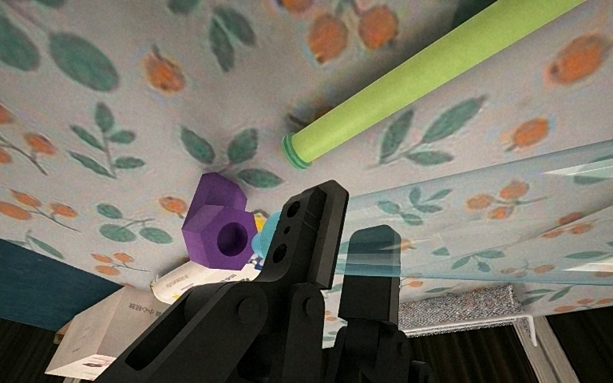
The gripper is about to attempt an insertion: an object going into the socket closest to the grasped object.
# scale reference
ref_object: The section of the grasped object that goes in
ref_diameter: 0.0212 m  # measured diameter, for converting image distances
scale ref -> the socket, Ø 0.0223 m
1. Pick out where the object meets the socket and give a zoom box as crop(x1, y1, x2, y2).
crop(150, 143, 390, 383)
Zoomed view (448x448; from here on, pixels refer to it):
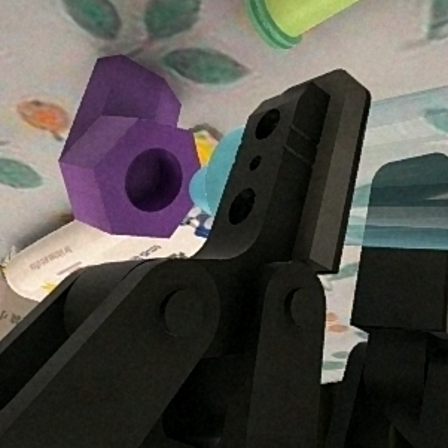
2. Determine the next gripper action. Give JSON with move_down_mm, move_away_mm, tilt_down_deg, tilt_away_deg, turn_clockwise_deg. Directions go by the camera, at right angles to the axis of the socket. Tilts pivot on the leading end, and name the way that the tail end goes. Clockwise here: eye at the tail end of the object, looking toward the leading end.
{"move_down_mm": 0.7, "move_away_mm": 3.3, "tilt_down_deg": 9, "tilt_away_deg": 5, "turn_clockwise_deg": 0}
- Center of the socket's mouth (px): [154, 179]
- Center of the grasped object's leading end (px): [204, 188]
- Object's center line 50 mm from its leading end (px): [321, 178]
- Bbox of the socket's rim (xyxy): [124, 148, 182, 212]
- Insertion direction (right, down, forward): [-0.69, 0.01, 0.72]
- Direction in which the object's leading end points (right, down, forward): [-0.65, 0.19, 0.73]
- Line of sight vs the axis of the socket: 30°
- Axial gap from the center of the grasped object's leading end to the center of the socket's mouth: 34.7 mm
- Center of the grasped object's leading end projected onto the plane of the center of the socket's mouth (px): [147, 175]
